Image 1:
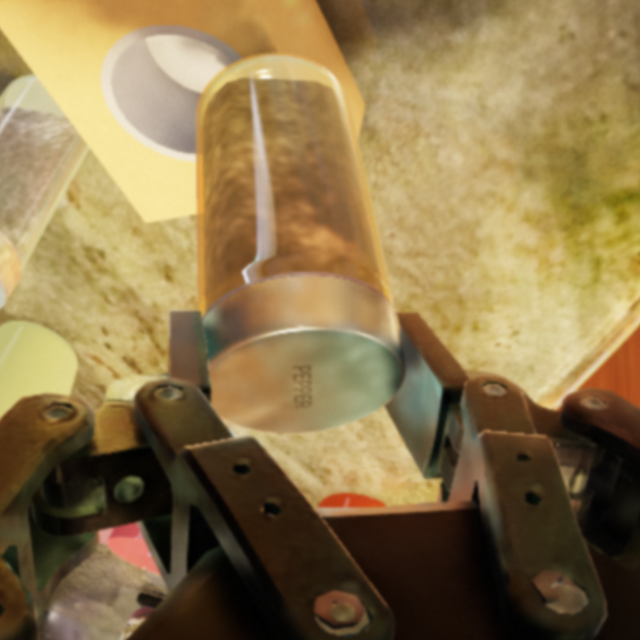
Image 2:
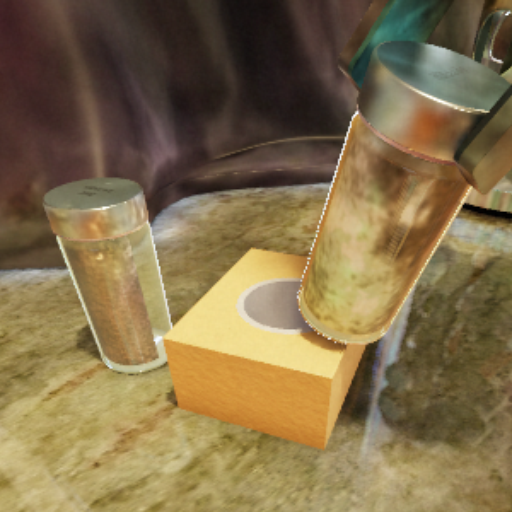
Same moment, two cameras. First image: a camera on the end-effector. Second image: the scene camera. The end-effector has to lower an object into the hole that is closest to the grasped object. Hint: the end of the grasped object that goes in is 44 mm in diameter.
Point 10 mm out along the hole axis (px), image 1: (172, 117)
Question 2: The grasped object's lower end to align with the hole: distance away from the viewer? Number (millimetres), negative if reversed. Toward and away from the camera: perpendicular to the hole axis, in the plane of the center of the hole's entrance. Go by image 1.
14.8
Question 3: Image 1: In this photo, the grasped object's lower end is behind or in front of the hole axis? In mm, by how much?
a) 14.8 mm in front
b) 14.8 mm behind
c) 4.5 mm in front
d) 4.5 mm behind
a
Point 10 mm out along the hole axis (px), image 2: (289, 284)
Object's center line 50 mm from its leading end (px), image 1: (287, 239)
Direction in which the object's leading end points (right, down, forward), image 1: [0.02, -0.80, 0.60]
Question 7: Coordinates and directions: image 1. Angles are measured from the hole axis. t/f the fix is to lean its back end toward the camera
false
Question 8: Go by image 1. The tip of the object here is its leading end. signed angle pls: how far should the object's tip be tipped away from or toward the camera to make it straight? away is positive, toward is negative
-6°
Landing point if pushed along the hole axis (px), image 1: (276, 98)
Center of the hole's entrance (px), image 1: (181, 97)
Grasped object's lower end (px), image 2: (342, 311)
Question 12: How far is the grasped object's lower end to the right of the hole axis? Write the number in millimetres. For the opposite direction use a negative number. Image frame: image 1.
26.1
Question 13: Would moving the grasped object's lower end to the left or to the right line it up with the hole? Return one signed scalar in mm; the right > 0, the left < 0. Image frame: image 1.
-26.1
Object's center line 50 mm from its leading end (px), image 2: (387, 210)
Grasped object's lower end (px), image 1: (272, 111)
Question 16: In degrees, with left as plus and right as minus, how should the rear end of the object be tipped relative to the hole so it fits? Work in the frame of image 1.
+16°
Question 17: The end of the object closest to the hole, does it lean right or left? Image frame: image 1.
It leans left.
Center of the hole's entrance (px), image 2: (289, 303)
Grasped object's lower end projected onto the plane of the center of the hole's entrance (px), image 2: (341, 323)
